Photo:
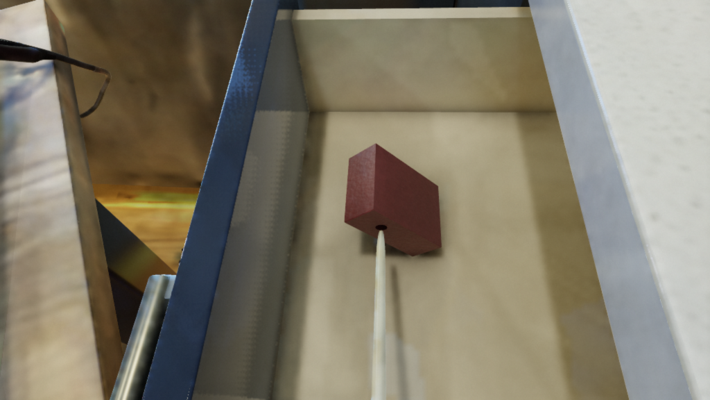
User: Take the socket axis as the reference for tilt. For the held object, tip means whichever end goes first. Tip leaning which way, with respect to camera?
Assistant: Away from the camera.

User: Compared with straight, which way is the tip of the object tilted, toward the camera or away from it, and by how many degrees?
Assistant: Away from the camera, 22.6°

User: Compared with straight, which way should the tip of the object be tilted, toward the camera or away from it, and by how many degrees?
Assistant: Toward the camera, 22.6°

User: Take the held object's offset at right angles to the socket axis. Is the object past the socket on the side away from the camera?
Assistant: No

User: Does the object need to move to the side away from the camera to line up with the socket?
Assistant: Yes

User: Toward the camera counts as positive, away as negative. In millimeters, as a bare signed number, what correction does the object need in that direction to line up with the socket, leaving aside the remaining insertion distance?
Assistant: -9
